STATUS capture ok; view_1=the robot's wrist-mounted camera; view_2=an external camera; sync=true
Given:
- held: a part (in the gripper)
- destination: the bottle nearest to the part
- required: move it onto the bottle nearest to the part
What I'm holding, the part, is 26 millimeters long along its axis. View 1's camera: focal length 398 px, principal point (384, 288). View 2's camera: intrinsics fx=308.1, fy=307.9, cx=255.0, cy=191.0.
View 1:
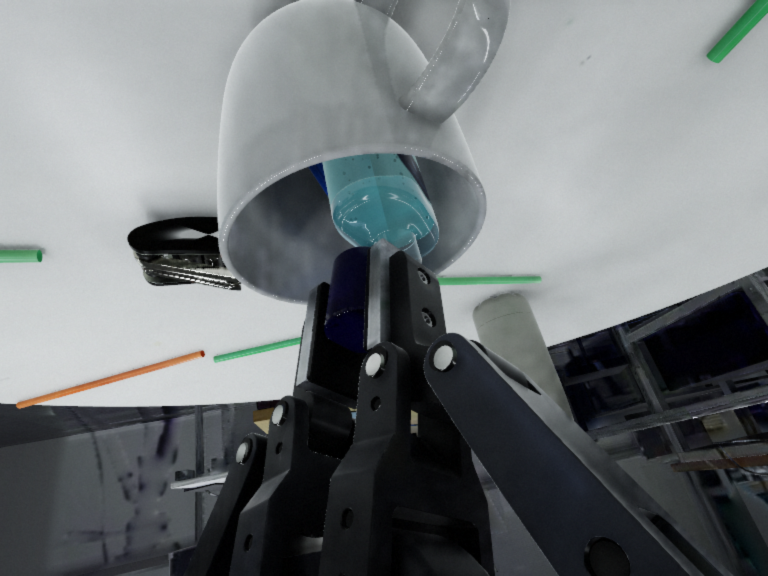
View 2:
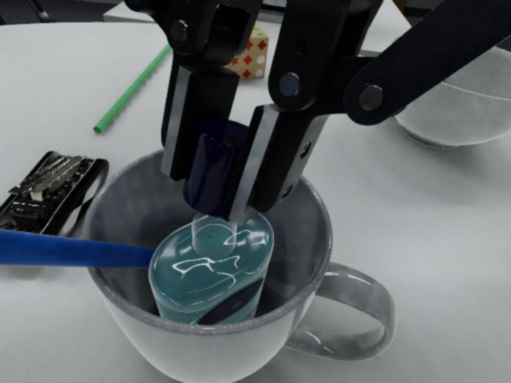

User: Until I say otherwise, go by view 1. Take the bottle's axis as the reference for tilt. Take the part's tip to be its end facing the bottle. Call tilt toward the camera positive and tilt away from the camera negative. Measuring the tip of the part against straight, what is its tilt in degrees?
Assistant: -17°

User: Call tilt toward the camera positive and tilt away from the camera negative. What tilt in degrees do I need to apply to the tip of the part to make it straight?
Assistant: +17°

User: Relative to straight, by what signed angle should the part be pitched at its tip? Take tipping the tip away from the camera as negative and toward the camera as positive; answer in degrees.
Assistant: +17°

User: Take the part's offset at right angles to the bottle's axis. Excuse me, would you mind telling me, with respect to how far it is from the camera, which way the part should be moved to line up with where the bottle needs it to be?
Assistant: Farther from the camera

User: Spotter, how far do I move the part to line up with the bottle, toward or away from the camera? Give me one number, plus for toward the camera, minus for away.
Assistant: -2.1 mm

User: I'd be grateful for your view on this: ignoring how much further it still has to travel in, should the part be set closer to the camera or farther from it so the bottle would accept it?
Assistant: farther

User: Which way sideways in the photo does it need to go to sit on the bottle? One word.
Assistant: right

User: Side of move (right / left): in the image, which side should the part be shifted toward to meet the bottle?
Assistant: Right

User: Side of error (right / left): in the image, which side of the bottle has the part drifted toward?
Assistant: Left

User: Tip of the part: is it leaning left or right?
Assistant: Right.

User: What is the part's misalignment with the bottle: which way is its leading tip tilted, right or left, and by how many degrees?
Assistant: Right, 9 degrees
